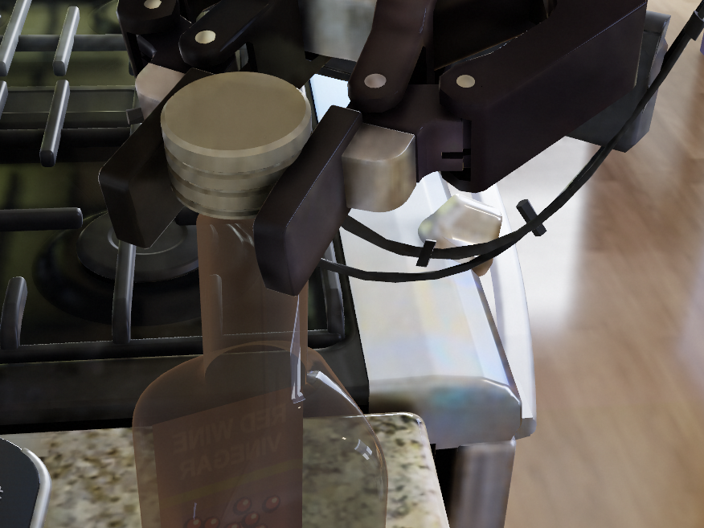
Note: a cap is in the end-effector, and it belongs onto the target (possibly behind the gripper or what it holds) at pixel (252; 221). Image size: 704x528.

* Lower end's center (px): (242, 175)
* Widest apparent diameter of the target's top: 113 px
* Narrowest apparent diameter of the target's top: 58 px
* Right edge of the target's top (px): (309, 220)
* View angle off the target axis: 59°
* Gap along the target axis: 12.2 mm
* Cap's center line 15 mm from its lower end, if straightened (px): (240, 111)
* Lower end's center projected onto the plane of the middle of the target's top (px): (243, 223)
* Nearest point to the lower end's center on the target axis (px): (251, 172)
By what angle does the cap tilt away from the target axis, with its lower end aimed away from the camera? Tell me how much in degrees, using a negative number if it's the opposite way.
8
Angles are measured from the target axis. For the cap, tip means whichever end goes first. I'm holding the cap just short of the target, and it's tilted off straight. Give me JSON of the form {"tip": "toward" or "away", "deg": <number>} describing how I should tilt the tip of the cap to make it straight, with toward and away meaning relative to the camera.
{"tip": "toward", "deg": 8}
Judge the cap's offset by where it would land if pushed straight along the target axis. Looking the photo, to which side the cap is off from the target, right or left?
Left
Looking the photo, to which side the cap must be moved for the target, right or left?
Right
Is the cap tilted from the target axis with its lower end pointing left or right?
Right
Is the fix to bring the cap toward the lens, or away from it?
Away from the lens, 1.0 mm.
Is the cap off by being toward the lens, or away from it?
Toward the lens, 1.0 mm.
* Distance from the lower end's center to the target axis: 2.2 mm
